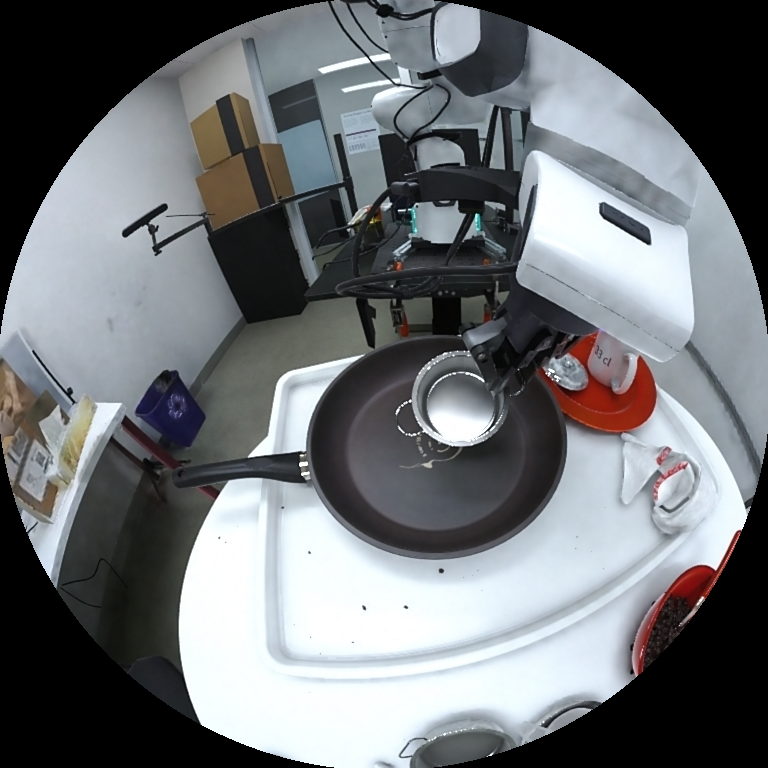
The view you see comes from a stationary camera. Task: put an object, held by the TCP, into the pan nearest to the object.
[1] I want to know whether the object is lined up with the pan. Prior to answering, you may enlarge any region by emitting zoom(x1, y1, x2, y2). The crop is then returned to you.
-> zoom(210, 210, 670, 670)
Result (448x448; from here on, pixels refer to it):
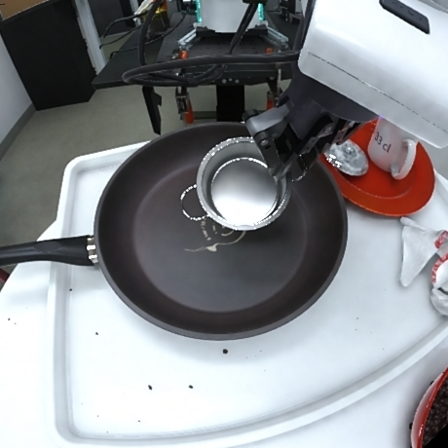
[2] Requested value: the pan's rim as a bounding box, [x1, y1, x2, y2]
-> [98, 124, 343, 333]
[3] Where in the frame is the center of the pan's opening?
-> (220, 201)
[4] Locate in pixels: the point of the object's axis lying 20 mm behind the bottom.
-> (244, 184)
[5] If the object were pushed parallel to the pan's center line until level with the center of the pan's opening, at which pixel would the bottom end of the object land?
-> (243, 201)
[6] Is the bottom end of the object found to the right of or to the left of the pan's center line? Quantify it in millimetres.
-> 26.8 mm right
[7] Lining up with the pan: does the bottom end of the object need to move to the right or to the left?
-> left
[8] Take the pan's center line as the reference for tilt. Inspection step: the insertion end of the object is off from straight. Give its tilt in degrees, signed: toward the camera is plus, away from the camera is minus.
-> -23°
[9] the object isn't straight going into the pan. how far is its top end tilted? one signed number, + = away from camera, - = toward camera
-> -23°
